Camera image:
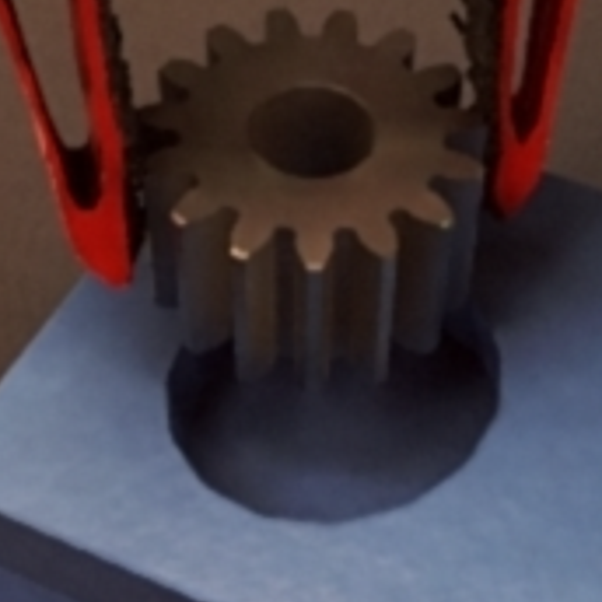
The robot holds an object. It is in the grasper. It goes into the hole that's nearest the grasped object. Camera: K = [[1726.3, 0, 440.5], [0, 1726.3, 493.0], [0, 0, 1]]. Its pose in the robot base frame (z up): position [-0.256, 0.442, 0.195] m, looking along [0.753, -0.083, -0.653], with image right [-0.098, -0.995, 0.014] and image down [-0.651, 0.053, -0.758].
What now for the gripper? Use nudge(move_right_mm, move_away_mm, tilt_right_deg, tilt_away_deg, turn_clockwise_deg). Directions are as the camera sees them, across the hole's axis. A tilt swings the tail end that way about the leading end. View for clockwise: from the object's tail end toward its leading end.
nudge(-0.2, -14.3, -8, 3, 0)
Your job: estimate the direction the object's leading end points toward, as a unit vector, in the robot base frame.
[0.30, 0.03, -0.95]
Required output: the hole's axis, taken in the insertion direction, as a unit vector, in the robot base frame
[0.27, -0.11, -0.96]
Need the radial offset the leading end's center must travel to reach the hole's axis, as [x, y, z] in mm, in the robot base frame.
[-13.7, -1.3, -3.7]
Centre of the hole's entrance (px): [332, 380]
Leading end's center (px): [310, 263]
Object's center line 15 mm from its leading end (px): [311, 187]
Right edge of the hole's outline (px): [498, 346]
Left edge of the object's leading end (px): [149, 281]
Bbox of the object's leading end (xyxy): [149, 145, 468, 395]
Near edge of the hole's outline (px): [361, 520]
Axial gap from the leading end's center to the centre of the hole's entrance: 7.2 mm
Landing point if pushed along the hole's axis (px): [317, 298]
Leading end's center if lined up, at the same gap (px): [326, 346]
